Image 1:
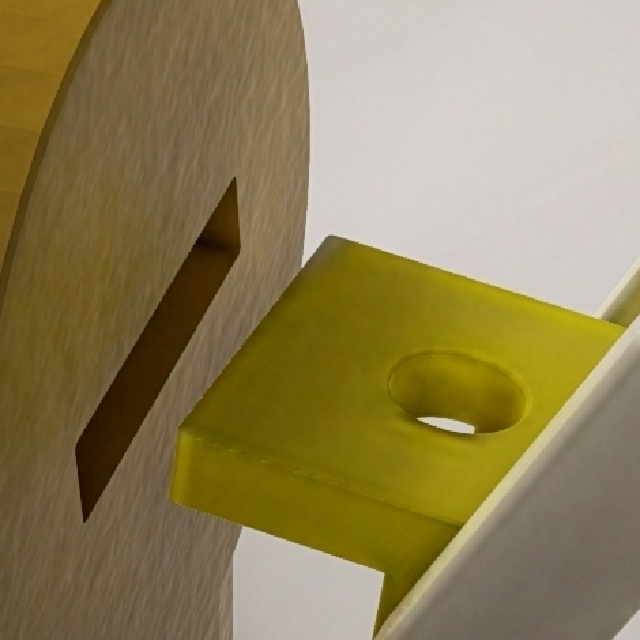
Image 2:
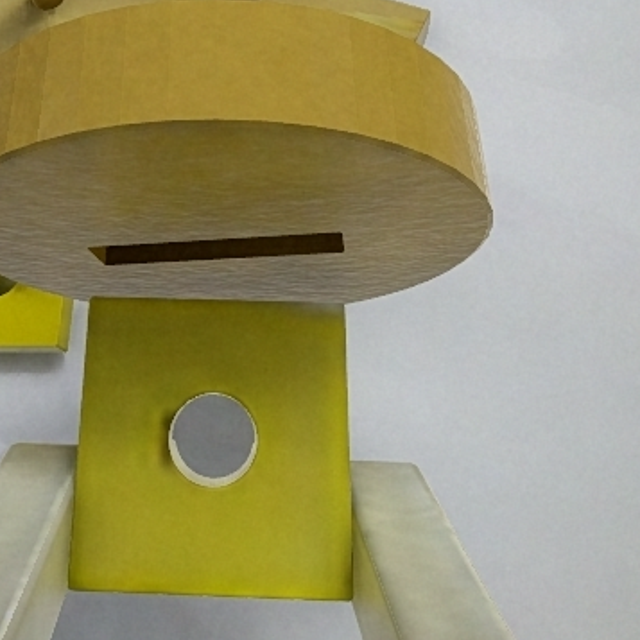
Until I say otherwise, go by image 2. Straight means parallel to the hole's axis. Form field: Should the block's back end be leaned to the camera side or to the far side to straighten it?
The back end should be leaned 7° to the camera side.
